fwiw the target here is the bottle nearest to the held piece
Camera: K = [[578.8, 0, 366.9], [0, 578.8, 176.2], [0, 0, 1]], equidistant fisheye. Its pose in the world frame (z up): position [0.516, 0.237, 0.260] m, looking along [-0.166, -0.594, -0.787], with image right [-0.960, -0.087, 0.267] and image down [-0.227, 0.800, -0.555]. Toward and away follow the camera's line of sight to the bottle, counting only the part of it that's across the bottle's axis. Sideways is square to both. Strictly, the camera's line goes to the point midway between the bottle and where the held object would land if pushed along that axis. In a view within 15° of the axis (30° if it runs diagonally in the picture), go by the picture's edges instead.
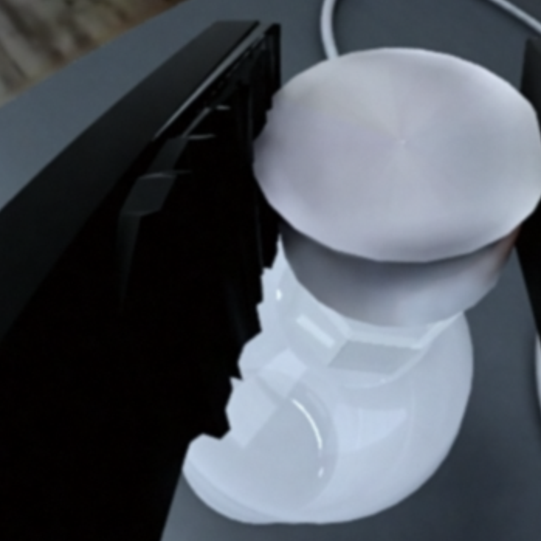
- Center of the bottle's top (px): (387, 262)
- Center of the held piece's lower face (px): (397, 223)
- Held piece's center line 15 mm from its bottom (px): (401, 145)
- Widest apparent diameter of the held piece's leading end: 232 px
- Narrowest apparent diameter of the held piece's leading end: 185 px
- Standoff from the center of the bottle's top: 5.7 mm
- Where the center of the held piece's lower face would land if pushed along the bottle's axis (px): (384, 243)
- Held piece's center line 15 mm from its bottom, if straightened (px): (437, 159)

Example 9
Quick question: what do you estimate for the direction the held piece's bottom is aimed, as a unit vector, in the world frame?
[-0.28, 0.10, -0.96]

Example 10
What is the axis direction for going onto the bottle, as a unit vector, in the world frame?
[0.00, 0.00, -1.00]

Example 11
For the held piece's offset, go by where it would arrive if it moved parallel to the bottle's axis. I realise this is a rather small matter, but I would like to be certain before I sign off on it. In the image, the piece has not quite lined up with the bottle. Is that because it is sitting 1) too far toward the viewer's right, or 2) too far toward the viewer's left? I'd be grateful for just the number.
2

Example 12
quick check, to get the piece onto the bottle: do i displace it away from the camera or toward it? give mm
toward the camera, 2.4 mm

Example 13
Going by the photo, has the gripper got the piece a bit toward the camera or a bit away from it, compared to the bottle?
A bit away from the camera, 2.4 mm.

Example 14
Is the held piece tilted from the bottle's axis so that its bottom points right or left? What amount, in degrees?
Right, 17 deg

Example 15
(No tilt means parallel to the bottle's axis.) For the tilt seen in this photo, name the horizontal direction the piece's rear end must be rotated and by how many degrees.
Right, 17°

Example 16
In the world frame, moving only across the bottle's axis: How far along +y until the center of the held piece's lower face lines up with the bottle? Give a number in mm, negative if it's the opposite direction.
3.0
